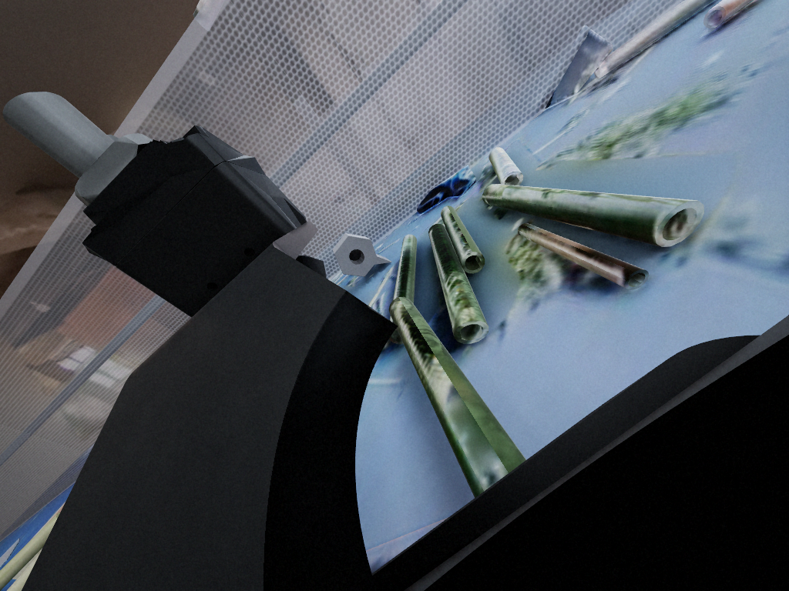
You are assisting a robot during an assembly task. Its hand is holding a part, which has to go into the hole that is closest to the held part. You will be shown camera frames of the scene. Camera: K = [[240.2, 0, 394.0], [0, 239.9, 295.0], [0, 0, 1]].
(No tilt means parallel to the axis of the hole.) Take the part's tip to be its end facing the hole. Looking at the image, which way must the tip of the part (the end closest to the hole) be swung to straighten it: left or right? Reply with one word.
left

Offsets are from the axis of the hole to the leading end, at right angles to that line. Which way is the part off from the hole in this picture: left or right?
right

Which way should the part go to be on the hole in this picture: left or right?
left

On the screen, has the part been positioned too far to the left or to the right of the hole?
It has been positioned too far to the right.

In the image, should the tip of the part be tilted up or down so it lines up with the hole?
down

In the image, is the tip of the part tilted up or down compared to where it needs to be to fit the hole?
up

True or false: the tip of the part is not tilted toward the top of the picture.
False

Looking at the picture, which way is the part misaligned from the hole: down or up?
Down
